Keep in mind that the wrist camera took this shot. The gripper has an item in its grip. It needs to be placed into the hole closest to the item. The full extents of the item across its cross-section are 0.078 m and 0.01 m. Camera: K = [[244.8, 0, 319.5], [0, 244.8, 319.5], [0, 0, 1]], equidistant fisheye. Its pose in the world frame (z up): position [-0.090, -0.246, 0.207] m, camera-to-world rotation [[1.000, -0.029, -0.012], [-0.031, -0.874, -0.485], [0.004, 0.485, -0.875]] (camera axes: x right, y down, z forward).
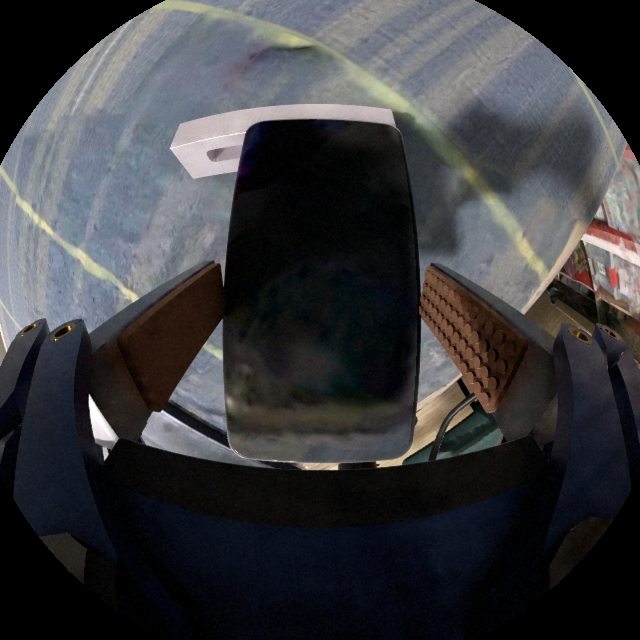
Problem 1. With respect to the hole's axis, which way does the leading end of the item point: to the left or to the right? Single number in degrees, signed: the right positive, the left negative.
0.4
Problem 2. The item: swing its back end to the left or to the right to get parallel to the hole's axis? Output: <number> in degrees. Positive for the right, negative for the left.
0.4
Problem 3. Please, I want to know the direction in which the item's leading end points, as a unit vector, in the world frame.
[0.04, 0.86, -0.50]
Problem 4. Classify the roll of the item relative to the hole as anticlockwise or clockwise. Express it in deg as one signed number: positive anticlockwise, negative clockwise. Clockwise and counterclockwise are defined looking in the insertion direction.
-0.1
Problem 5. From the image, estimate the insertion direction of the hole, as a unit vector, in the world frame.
[0.03, 0.84, -0.54]
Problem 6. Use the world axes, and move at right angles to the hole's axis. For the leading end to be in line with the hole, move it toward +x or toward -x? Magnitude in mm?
-x, 31.5 mm
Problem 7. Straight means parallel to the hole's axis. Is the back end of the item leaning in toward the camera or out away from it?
away
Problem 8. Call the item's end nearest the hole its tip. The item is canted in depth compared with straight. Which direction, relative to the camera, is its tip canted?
Toward the camera
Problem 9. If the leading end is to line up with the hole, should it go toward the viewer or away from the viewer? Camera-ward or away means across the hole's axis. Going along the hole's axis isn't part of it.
Away
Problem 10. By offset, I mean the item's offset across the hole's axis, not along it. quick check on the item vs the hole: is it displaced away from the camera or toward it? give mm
toward the camera, 26.1 mm
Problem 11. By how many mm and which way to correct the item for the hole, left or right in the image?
28.0 mm left
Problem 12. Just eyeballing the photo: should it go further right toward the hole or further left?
It should go further left.
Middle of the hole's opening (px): (270, 148)
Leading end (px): (324, 122)
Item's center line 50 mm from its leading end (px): (323, 202)
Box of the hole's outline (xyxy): [206, 139, 339, 161]
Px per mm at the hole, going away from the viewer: 1.1
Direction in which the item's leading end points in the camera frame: [0.01, -1.00, 0.02]
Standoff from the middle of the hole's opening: 3.1 mm
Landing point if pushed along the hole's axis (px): (324, 119)
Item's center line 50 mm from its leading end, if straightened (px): (325, 200)
